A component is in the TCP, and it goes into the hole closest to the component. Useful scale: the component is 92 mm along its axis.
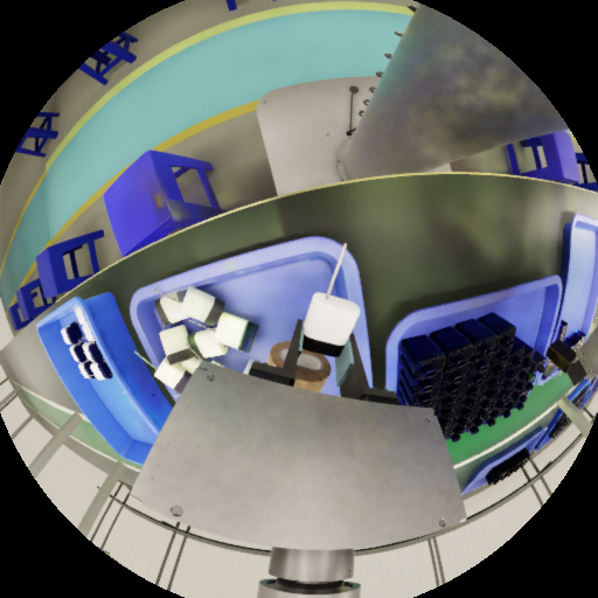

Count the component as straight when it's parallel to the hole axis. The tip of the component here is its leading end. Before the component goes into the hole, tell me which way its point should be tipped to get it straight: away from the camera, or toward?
Toward

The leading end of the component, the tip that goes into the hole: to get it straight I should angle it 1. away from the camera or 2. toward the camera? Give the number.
2

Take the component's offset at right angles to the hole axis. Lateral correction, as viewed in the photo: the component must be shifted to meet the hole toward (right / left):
Left

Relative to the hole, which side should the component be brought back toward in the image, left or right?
Left

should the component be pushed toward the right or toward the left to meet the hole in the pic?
toward the left

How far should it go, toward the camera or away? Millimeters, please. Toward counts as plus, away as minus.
-9.4 mm
